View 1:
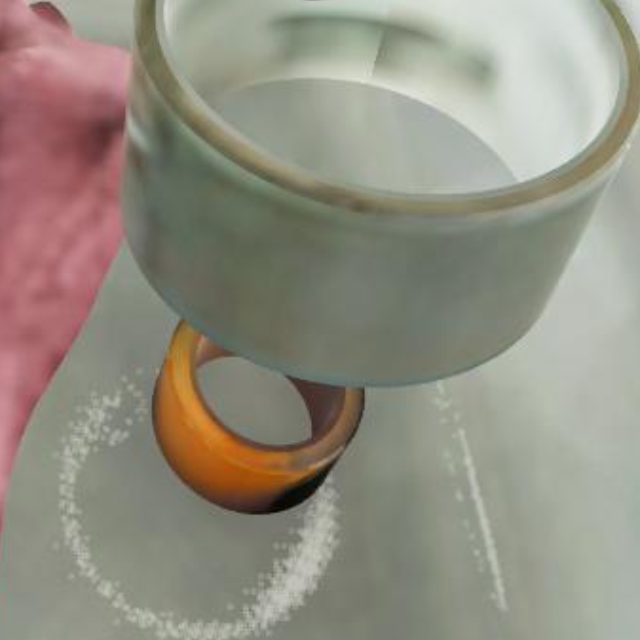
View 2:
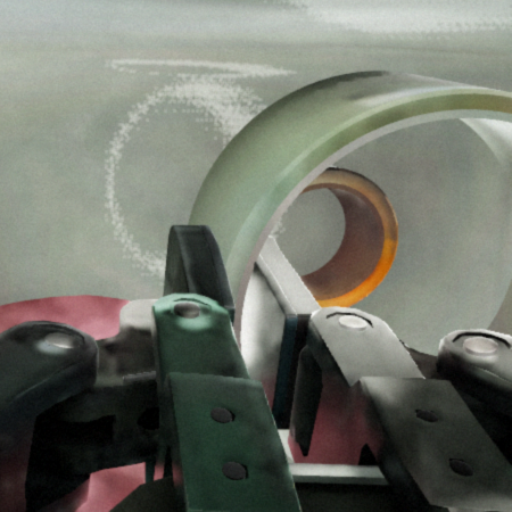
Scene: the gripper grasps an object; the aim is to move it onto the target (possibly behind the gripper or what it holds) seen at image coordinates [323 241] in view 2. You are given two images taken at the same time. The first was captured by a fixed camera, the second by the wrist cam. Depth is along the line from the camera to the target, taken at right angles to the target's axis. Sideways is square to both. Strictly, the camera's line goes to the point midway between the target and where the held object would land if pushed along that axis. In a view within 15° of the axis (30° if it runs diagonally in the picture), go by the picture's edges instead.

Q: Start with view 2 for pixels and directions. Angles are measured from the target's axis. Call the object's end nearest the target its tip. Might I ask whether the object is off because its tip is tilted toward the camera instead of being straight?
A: No
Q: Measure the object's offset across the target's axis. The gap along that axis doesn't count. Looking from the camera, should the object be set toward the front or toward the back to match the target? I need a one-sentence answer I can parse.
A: It should be set toward the back.
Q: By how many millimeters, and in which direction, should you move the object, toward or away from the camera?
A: 12 mm away from the camera
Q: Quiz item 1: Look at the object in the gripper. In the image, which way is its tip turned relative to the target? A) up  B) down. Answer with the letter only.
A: A
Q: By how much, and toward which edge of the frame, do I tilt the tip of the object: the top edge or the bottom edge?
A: 7° toward the bottom edge
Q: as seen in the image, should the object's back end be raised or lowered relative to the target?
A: it should be raised.
